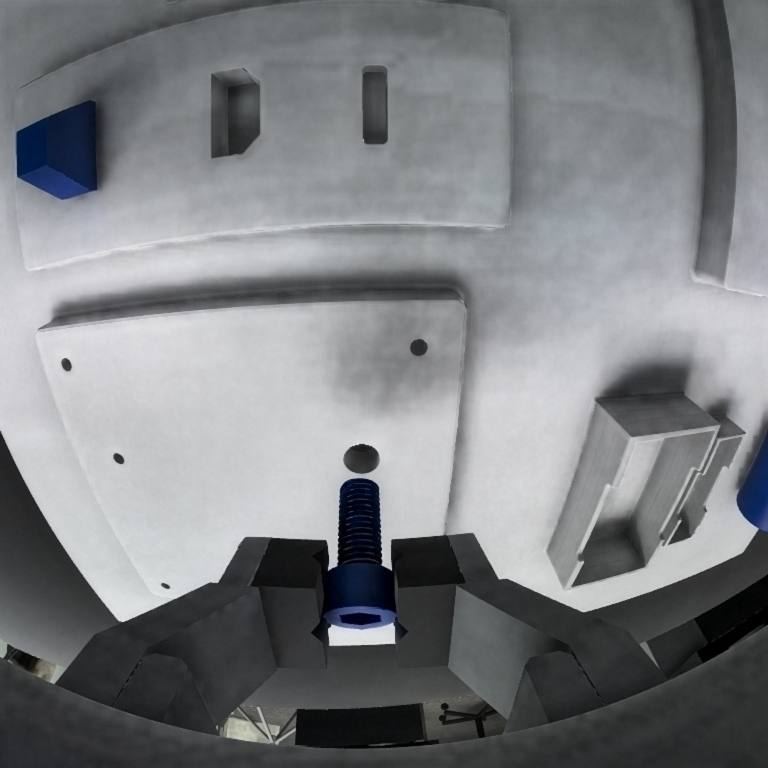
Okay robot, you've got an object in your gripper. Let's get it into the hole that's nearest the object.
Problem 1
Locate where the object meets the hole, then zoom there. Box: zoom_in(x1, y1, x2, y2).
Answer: zoom_in(190, 370, 500, 680)
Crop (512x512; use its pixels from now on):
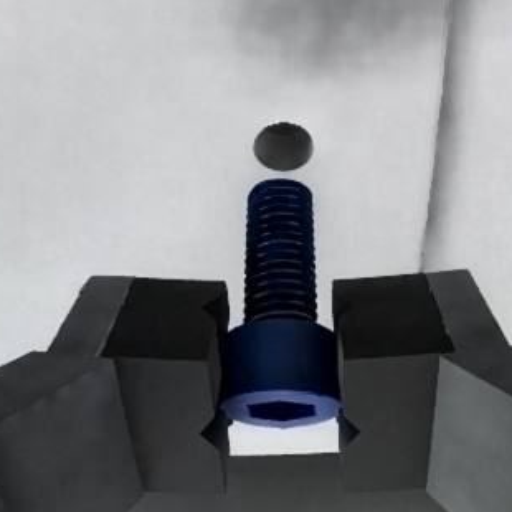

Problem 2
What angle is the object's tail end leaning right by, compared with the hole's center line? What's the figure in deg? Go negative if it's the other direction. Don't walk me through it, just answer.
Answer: -1

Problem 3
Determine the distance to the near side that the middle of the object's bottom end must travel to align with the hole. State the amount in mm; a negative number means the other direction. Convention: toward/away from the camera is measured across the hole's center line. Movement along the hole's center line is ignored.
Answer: -4.8

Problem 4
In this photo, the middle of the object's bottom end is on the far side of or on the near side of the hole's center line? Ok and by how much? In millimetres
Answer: near side, 4.8 mm

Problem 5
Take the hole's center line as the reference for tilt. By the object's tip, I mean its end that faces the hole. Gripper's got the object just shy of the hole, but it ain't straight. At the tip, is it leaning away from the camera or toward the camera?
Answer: Toward

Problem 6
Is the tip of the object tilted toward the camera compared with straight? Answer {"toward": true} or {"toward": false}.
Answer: {"toward": true}
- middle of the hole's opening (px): [283, 147]
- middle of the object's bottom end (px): [279, 195]
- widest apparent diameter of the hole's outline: 59 px
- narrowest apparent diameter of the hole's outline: 47 px
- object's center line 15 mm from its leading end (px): [280, 300]
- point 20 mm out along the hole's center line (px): [286, 243]
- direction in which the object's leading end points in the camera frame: [-0.04, -0.61, 0.79]

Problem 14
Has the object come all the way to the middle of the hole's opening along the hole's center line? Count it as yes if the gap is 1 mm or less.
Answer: no
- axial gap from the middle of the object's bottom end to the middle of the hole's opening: 16.3 mm
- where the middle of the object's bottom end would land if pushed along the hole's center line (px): [278, 121]
